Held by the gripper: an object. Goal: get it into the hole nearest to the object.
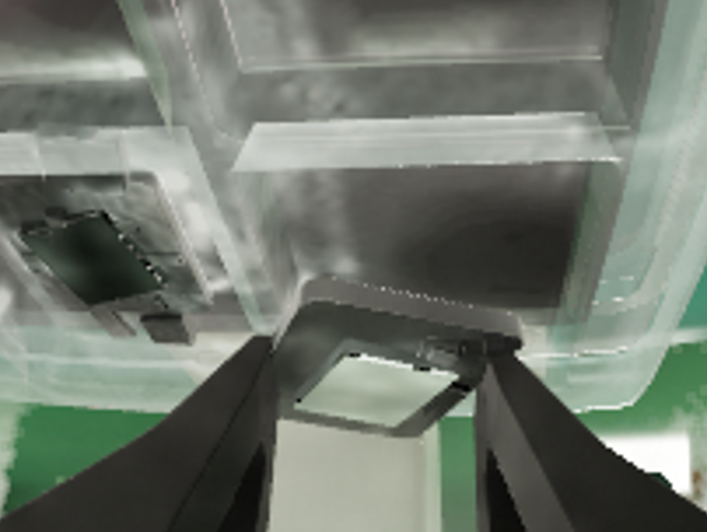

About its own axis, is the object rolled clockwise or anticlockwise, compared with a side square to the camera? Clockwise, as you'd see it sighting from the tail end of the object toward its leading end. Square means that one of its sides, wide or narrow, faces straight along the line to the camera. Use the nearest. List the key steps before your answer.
Across its leading end, its midline runs from (268, 340) to (466, 376)
Square to the camera, that would run from (265, 355) to (476, 362)
So it's rolled about 19° clockwise
So: clockwise
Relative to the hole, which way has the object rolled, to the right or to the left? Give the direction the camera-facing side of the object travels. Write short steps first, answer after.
Across its leading end, its midline runs from (268, 340) to (466, 376)
Matched to the hole, that would run from (267, 359) to (476, 358)
So it's rolled about 24° to the right
So: right
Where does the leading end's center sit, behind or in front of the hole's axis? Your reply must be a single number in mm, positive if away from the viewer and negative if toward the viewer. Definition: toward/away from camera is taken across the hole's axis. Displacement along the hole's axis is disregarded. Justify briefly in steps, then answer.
Leading end at (371, 360), hole at (434, 304)
Gap along the axis ≈ 9.5 mm
Pushed straight in, it lands at (372, 300)
Its miss has a component of 3.7 px toward the viewer
Scale that way ≈ 3.36 px/mm
Offset = 3.7 / 3.36 = 1.1 mm
So: -1.1
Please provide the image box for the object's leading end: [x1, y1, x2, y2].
[239, 271, 531, 422]
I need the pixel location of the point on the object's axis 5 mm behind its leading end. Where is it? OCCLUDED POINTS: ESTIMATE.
(370, 393)
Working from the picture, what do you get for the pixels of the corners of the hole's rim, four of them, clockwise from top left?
(234, 173), (625, 161), (563, 385), (309, 391)
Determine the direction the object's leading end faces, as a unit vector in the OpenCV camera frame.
[0.03, -0.74, 0.67]
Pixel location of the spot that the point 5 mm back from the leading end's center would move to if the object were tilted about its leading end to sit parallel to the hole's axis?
(370, 393)
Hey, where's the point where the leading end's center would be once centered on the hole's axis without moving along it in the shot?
(435, 363)
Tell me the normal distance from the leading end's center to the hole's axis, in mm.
8.9
